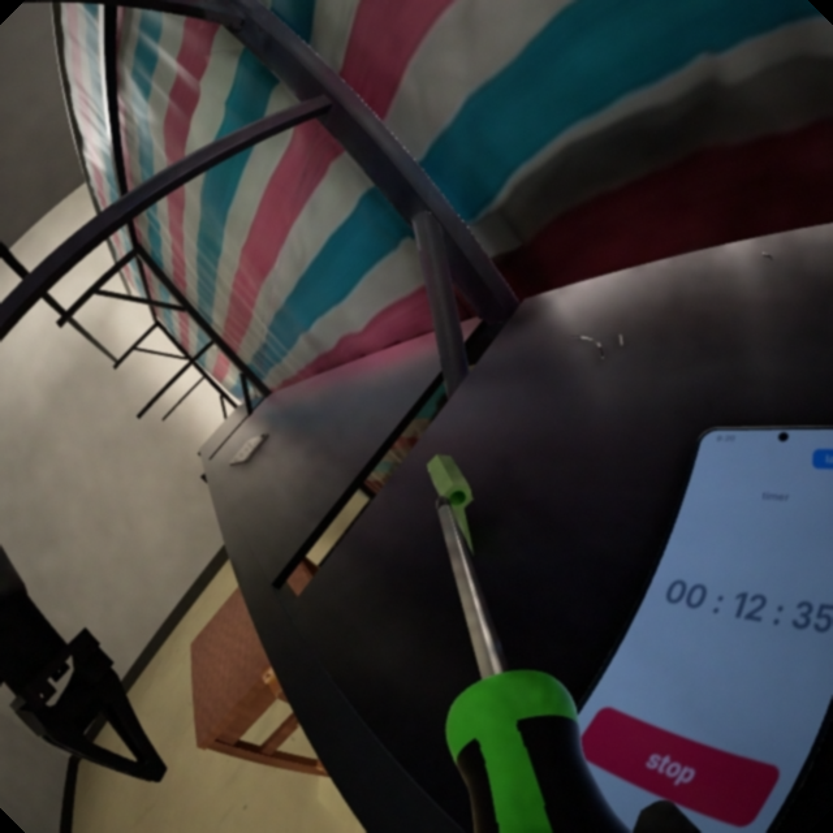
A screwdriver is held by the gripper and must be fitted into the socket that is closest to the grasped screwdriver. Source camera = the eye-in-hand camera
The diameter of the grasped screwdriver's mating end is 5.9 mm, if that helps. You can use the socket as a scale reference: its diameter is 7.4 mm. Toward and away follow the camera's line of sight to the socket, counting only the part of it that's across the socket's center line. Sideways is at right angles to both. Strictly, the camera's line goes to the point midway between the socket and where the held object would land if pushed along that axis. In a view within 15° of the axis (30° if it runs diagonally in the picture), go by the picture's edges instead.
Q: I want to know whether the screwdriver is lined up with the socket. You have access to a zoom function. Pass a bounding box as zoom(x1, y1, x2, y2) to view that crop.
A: zoom(360, 450, 500, 590)
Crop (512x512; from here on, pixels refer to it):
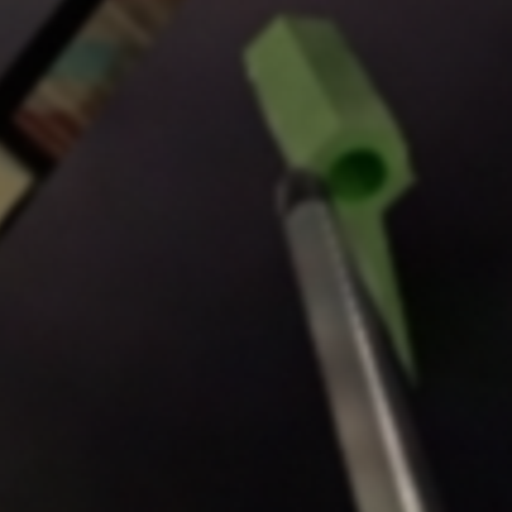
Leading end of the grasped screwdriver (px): (296, 170)
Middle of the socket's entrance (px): (356, 175)
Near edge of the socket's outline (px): (345, 152)
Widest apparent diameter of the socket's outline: 63 px
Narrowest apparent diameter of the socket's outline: 49 px
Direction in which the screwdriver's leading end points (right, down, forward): [-0.05, -0.17, 0.98]
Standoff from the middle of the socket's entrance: 1.6 mm
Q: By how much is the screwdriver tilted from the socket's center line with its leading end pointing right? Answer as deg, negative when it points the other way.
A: 3
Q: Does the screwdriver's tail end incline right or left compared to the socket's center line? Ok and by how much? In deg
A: 3° left
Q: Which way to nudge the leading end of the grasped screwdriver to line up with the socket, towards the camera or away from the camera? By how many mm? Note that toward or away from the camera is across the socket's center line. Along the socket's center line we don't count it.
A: 5.8 mm away
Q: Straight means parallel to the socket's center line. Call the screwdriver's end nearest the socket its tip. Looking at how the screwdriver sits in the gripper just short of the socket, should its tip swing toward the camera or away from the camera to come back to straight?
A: Its tip should swing 13° toward the camera.
